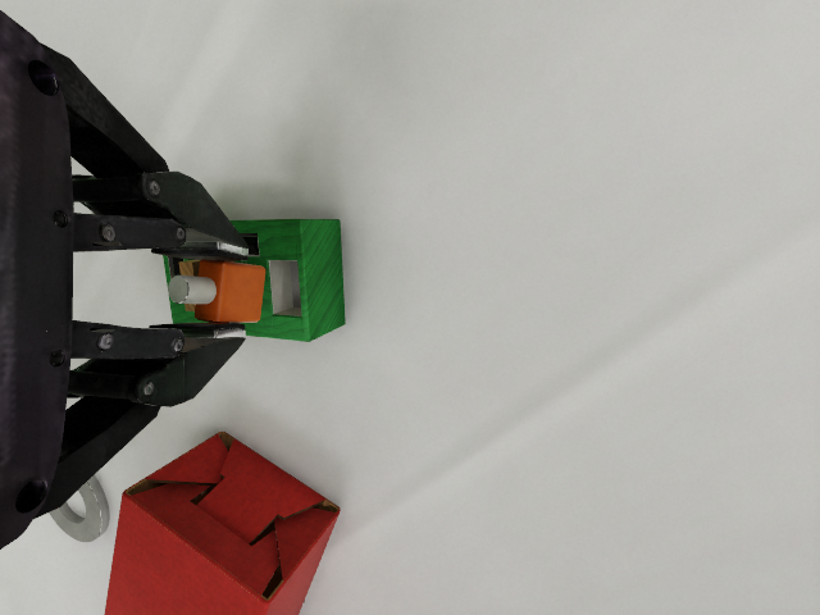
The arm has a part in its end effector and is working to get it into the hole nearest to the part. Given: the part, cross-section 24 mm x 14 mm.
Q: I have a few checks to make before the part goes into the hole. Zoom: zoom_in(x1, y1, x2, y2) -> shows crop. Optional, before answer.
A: zoom_in(140, 160, 360, 380)
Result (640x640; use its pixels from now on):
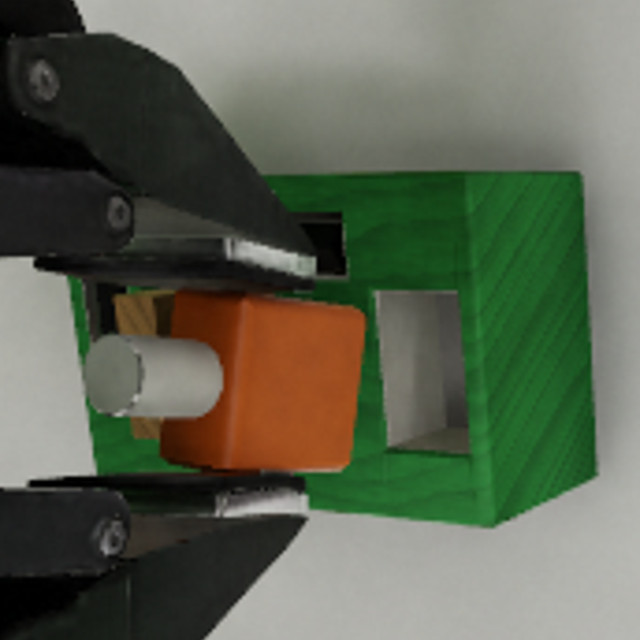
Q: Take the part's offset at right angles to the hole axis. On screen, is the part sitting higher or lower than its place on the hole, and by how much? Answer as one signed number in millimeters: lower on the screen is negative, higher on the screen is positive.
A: +1.3 mm
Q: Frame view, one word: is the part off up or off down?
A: up
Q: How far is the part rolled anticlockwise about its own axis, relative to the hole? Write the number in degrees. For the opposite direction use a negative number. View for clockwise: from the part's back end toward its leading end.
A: -5
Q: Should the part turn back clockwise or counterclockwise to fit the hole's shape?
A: counterclockwise
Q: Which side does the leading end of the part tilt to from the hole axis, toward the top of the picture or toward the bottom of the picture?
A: Down
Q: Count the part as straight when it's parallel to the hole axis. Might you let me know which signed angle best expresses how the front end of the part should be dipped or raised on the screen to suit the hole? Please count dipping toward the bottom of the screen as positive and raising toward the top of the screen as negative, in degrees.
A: -12°
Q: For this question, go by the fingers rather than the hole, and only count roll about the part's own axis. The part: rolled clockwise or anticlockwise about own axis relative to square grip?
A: Clockwise
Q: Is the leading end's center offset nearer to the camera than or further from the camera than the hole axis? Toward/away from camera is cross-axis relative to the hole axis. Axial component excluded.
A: Further
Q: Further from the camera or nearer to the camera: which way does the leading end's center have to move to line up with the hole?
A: Nearer
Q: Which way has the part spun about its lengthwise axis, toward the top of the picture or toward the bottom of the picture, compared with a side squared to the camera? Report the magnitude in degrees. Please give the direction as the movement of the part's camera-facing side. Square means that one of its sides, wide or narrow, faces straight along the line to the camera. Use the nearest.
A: Down, 5°
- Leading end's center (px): [330, 385]
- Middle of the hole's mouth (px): [419, 372]
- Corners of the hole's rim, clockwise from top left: [369, 288], [456, 290], [469, 456], [384, 449]
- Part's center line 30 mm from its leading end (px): [154, 377]
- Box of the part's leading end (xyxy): [288, 304, 373, 468]
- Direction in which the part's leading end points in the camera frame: [0.36, 0.00, 0.93]
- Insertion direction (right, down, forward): [0.34, -0.20, 0.92]
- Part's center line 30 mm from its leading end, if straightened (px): [159, 425]
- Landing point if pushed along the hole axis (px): [399, 369]
